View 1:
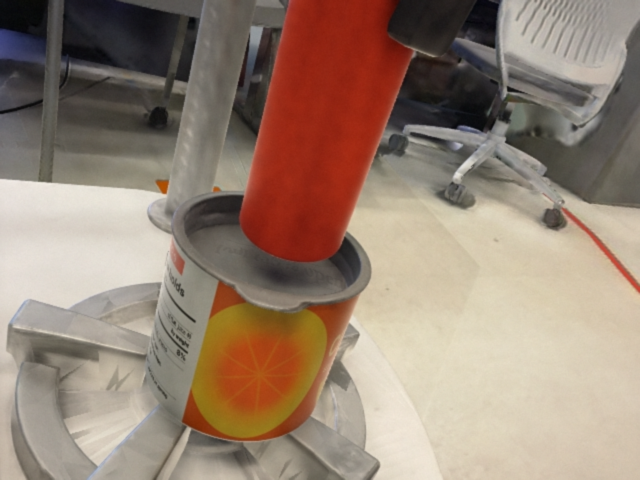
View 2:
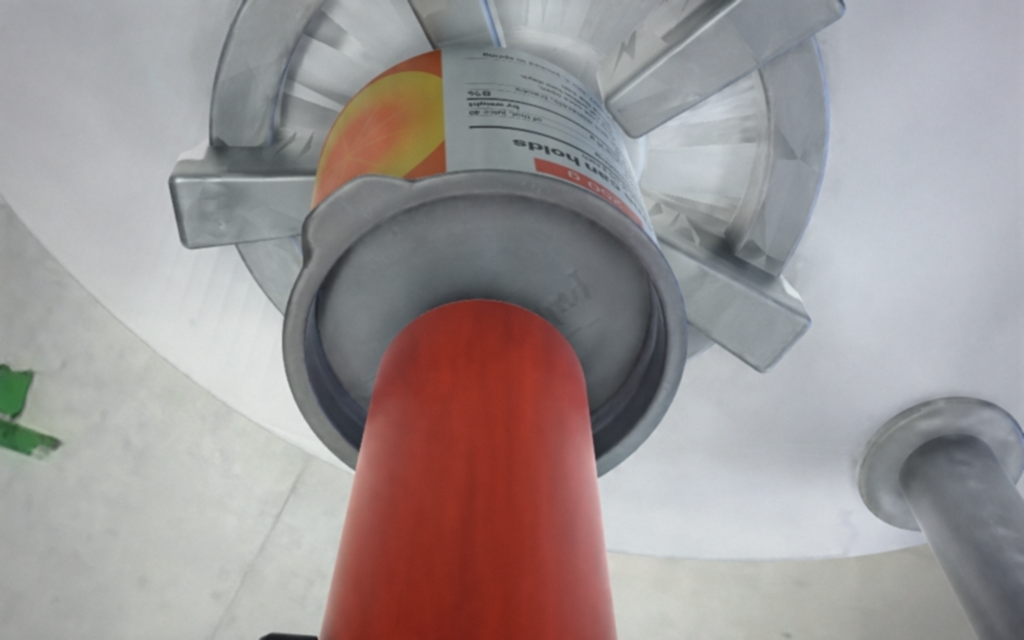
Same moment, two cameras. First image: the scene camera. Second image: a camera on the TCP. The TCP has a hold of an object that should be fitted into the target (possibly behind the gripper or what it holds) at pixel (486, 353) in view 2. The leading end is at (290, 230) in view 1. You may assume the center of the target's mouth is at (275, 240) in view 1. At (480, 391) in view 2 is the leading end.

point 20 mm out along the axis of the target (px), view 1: (293, 186)
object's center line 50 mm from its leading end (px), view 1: (333, 88)
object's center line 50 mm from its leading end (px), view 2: (472, 580)
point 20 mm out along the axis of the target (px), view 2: (490, 428)
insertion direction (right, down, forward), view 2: [-0.04, -0.53, 0.84]
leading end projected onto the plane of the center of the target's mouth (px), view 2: (480, 380)
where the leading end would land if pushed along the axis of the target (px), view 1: (287, 238)
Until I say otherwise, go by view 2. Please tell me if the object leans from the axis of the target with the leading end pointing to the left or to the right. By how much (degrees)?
right, 2°
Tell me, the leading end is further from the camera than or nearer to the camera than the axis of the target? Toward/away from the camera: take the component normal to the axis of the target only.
further
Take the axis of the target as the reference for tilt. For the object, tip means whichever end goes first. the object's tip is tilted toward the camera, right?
no
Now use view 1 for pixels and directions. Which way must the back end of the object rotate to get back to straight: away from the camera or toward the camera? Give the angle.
Away from the camera, 7°
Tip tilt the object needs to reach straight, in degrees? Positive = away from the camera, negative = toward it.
-7°
